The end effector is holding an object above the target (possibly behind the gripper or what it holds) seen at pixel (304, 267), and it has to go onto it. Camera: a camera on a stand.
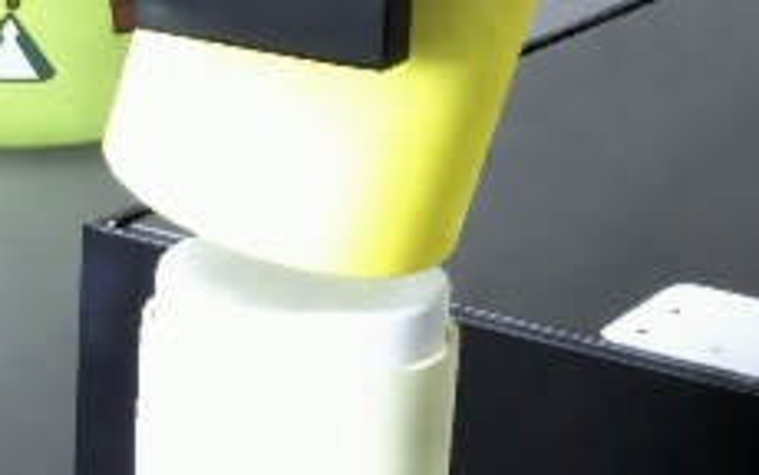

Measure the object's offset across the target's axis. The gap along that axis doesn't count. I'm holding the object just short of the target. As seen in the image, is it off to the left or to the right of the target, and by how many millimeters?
To the left, 2 mm

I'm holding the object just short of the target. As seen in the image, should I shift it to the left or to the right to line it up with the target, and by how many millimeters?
To the right, 2 mm
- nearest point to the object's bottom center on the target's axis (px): (308, 195)
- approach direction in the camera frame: [-0.04, 0.95, 0.32]

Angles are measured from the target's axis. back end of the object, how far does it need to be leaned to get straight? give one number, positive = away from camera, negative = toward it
+5.6°

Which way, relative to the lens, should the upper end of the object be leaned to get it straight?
Away from the lens
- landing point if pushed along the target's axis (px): (276, 260)
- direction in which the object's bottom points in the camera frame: [-0.25, 0.87, 0.41]
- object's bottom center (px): (280, 189)

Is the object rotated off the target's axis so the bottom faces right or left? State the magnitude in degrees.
left, 12.7°

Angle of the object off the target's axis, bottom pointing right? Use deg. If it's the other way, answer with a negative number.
-12.7
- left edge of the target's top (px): (156, 258)
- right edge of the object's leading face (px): (455, 237)
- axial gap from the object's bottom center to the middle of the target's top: 0.006 m
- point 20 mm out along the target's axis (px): (319, 36)

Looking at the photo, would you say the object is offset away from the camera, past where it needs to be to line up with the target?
Yes
